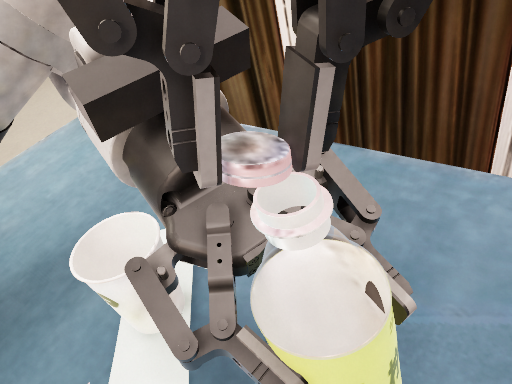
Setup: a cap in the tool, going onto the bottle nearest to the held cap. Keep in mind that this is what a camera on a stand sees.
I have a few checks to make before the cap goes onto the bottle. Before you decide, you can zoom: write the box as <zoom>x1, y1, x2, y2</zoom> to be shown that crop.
<zoom>180, 70, 360, 250</zoom>
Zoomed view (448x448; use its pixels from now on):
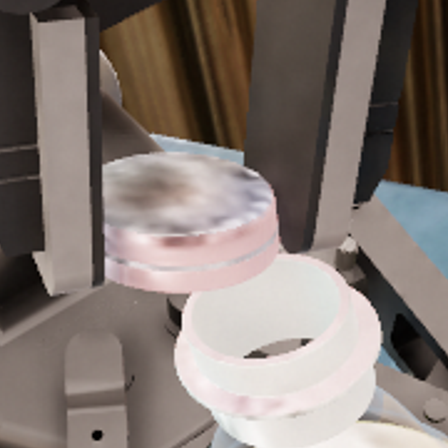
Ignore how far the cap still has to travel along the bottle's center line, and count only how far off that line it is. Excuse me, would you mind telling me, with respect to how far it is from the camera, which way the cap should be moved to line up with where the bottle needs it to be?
Nearer the camera
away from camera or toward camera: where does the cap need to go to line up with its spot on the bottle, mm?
toward camera, 3.6 mm
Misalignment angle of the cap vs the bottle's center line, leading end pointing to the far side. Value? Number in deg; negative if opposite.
-7.5
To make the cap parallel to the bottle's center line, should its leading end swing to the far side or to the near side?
Far side
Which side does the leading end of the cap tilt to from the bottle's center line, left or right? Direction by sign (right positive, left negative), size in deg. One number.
-14.2
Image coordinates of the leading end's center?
(178, 242)
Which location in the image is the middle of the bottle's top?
(264, 305)
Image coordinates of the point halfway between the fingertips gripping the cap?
(180, 197)
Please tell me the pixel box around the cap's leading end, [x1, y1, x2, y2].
[77, 199, 278, 293]
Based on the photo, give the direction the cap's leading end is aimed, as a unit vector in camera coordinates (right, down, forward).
[-0.02, 0.85, 0.52]
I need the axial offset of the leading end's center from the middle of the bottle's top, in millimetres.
12.1
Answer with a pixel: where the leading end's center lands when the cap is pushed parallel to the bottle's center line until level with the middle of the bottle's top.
(196, 306)
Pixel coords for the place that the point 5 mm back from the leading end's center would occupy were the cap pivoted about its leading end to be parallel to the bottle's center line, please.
(170, 214)
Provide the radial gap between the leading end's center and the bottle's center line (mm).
10.4
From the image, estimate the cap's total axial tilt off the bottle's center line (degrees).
16.1
